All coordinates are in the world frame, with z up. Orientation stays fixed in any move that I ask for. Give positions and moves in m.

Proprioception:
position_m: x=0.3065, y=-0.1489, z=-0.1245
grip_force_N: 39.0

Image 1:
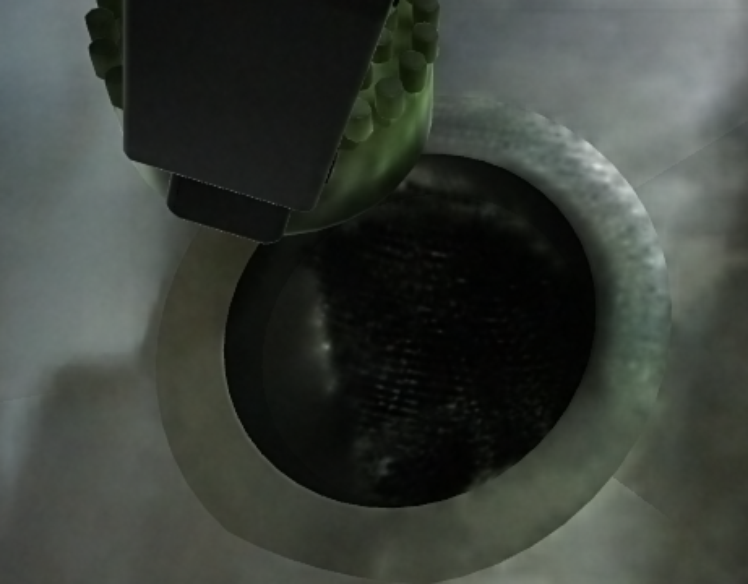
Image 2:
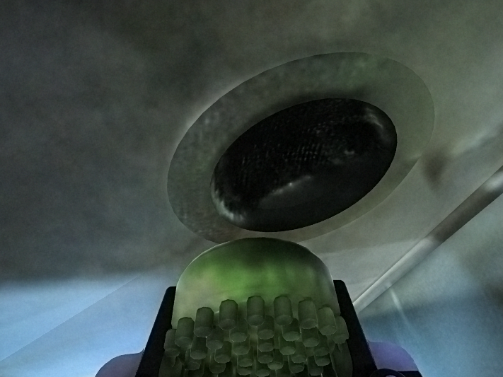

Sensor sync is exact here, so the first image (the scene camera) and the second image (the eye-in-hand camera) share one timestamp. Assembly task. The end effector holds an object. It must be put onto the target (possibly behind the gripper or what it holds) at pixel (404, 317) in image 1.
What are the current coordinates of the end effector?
x=0.3065, y=-0.1489, z=-0.1245

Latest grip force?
39.0 N
